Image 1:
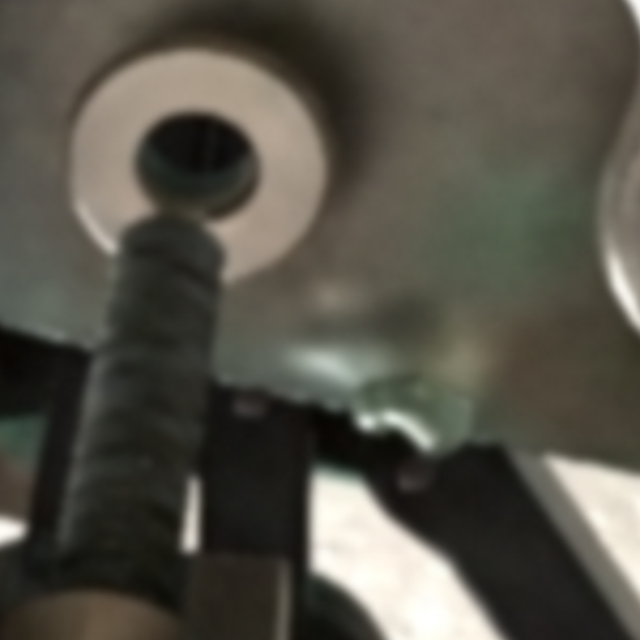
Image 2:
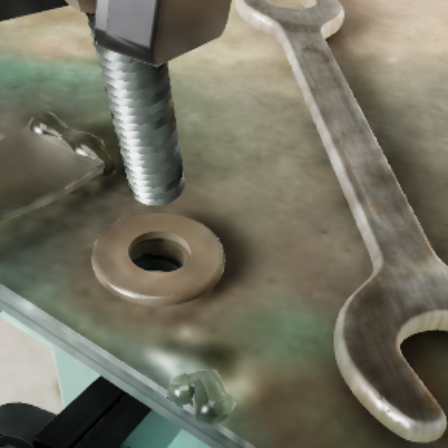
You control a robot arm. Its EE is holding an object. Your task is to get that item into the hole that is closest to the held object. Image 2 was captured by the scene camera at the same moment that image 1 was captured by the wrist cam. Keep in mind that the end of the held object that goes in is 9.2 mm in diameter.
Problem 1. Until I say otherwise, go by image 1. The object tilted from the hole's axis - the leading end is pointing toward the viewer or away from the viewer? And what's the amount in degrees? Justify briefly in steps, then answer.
If it were straight, the object would be seen about 29° from end-on
It's seen about 45° from end-on
Its back end leans 45 - 29 = 16° away from the viewer, so its leading end points toward the viewer
=> Toward, 16°
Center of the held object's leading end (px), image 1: [171, 247]
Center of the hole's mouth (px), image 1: [197, 168]
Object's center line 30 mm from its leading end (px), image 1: [122, 540]
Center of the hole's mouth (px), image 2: [159, 251]
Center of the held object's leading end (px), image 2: [158, 186]
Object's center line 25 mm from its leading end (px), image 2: [135, 72]
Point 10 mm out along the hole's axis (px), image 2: [160, 208]
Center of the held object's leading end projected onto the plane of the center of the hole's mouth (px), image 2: [156, 250]
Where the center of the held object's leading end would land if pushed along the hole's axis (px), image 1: [190, 167]
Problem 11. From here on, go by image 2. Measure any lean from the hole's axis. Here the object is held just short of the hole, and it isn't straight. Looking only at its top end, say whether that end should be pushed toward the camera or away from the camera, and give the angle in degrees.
Away from the camera, 14°
